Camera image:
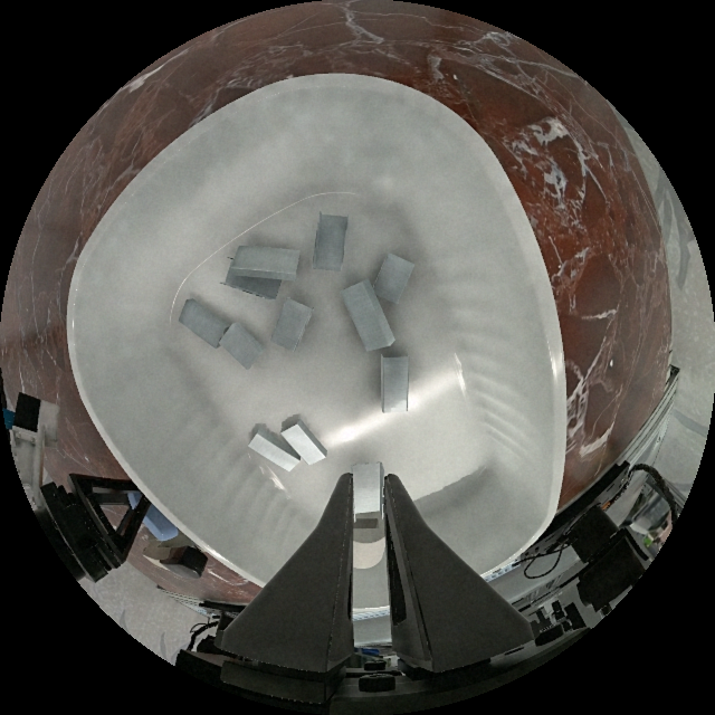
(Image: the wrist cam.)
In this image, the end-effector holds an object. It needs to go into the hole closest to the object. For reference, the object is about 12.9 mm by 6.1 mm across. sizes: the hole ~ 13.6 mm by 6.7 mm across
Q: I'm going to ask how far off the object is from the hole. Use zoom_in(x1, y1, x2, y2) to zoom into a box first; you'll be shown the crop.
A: zoom_in(280, 450, 420, 590)
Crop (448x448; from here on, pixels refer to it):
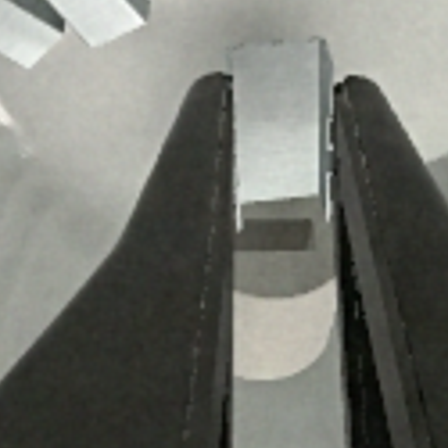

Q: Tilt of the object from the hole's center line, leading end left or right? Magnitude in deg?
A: 6 degrees right

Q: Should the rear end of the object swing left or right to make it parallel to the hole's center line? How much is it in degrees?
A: 6 degrees right

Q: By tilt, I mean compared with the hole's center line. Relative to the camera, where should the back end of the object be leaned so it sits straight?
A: Toward the camera

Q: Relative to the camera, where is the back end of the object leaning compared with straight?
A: Away from the camera

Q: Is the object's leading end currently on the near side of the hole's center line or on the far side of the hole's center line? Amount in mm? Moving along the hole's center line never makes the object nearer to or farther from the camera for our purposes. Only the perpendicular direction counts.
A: 6.5 mm to the near side

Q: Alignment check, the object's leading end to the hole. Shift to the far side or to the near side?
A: Far side

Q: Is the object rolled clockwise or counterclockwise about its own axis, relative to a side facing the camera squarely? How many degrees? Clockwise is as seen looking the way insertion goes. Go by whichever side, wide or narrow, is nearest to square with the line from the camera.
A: 7 degrees counterclockwise
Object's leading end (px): [281, 211]
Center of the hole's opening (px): [272, 235]
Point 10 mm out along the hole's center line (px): [277, 200]
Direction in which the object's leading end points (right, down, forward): [0.04, 0.98, 0.20]
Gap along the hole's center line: 15.8 mm
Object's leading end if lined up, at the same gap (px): [280, 177]
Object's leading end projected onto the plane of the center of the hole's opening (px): [273, 267]
